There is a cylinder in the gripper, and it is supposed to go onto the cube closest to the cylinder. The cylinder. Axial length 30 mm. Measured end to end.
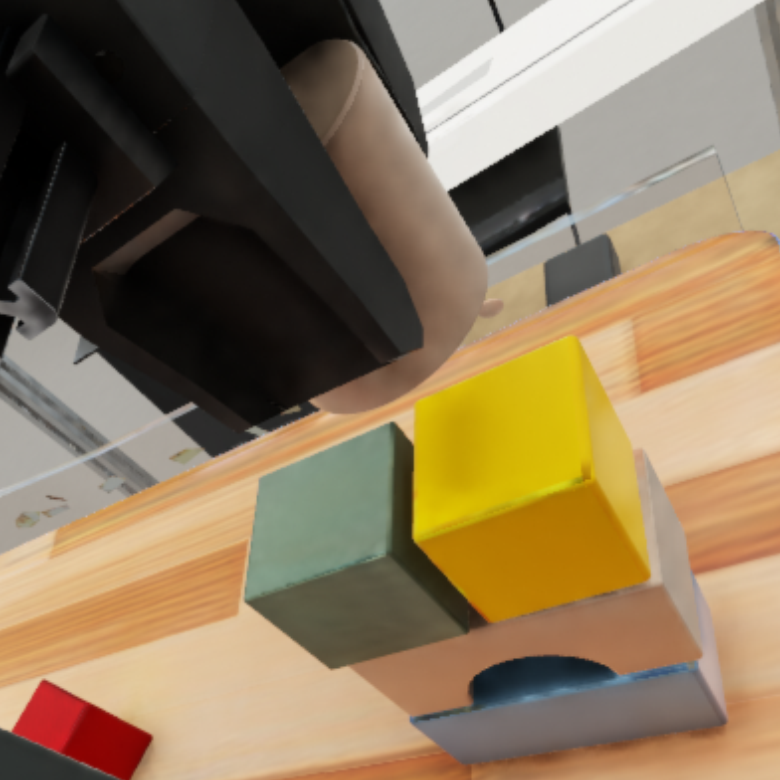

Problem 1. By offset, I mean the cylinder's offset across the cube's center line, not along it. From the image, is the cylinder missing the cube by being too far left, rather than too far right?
Yes
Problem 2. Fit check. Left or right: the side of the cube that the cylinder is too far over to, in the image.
Left
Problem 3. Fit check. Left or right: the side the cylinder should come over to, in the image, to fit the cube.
Right
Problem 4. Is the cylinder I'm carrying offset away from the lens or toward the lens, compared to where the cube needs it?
It's offset away from the lens.
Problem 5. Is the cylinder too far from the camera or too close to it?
Too far from the camera, by 2 mm.
